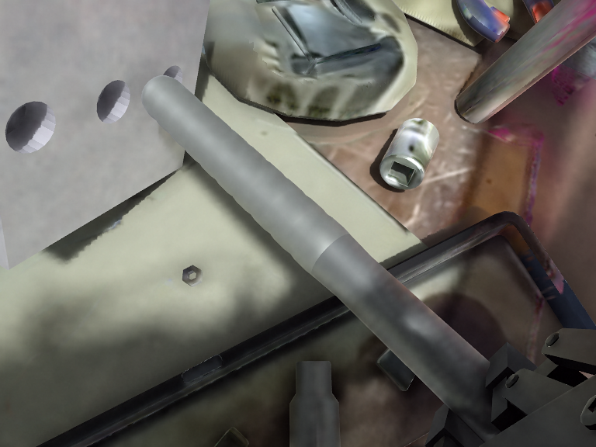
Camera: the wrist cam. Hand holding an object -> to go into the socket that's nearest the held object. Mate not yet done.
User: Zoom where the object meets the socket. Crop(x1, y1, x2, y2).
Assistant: crop(40, 0, 340, 300)
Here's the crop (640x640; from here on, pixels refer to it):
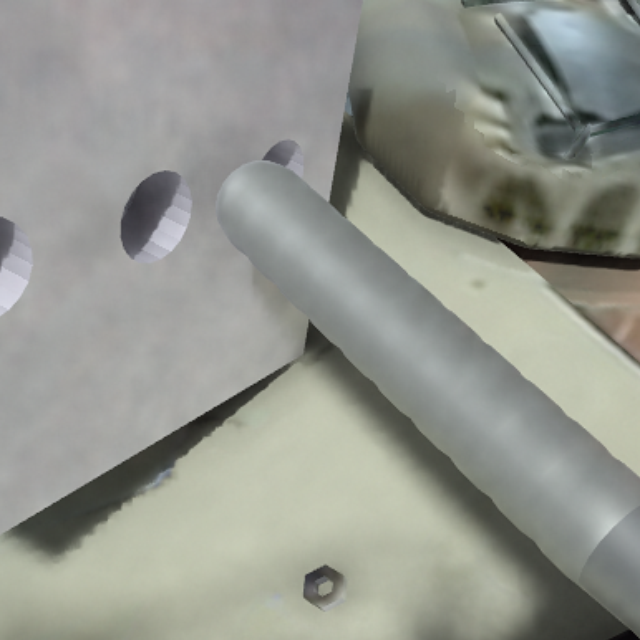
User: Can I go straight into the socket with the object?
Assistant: No. Swing the object's rear end 13° up in the image and 18° away from the camera, pivoting on its leading end. Shift the object 11.3 mm down in the image. Then guide it straight in.
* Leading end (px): (252, 197)
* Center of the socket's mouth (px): (157, 217)
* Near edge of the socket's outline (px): (125, 203)
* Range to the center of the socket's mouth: 18.3 cm
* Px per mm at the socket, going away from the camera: 3.6
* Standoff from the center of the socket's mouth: 15.6 mm
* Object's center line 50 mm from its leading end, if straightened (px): (487, 315)
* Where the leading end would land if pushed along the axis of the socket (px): (182, 162)
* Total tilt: 22°
